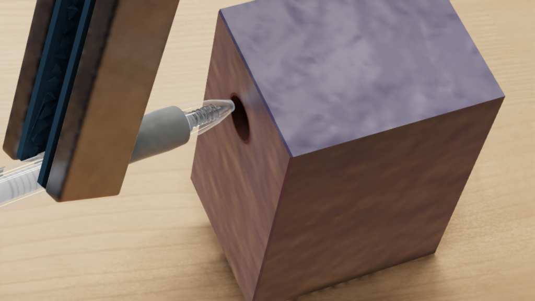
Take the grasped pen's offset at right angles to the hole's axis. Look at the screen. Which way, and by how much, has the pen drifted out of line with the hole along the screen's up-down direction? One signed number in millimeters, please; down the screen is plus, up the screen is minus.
-4.0 mm
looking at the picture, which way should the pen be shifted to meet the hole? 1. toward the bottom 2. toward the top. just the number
1
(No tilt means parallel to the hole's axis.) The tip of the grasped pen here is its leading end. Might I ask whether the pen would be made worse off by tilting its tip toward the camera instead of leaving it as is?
No
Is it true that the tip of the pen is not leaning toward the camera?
Yes
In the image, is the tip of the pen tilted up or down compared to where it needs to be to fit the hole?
up
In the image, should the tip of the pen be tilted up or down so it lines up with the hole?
down
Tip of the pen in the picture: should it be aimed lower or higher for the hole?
lower
